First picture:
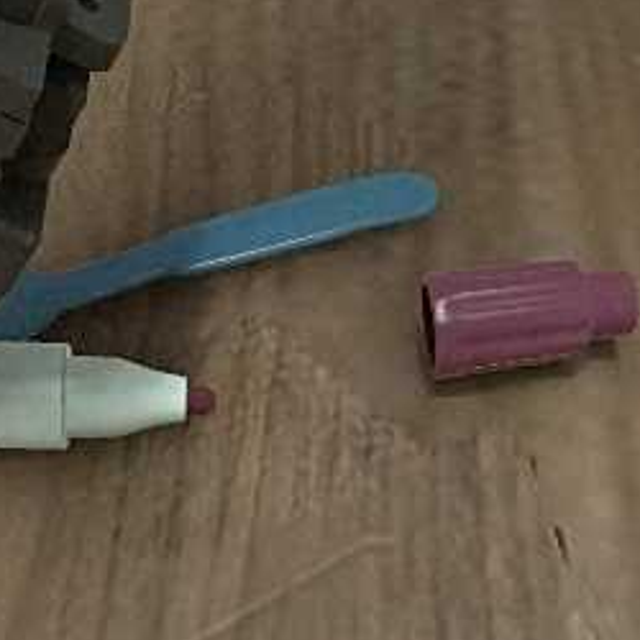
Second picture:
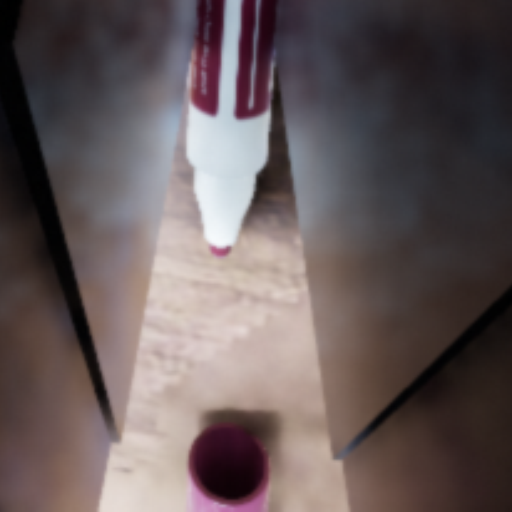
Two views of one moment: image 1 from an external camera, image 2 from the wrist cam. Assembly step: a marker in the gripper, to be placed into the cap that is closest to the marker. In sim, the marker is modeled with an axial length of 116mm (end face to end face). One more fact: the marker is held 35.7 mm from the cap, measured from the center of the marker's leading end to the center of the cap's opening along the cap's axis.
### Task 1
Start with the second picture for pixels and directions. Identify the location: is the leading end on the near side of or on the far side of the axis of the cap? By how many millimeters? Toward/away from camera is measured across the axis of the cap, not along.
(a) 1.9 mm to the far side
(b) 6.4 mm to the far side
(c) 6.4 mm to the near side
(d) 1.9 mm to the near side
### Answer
b
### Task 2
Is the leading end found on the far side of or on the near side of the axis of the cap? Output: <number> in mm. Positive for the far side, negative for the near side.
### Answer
+6.4
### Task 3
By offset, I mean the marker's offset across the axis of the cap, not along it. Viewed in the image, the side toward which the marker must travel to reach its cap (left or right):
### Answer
Right
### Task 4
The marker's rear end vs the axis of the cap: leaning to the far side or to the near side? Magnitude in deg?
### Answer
Near side, 12°
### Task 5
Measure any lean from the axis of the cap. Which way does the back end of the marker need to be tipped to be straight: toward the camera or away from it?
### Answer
The back end needs to be tipped away from the camera.
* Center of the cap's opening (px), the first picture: (429, 326)
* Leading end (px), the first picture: (215, 399)
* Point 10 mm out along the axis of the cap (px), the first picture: (366, 334)
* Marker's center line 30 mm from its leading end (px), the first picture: (31, 395)
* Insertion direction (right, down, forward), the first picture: [0.99, -0.12, -0.09]
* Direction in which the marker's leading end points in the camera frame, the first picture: [1.00, 0.02, 0.07]
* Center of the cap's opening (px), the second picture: (229, 460)
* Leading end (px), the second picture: (219, 254)
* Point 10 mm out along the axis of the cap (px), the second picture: (231, 407)
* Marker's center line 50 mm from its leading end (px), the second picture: (234, 38)
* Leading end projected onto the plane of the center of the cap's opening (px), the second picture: (210, 428)
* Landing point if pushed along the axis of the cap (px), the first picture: (432, 373)
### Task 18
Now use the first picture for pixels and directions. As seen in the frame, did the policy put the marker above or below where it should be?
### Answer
Below
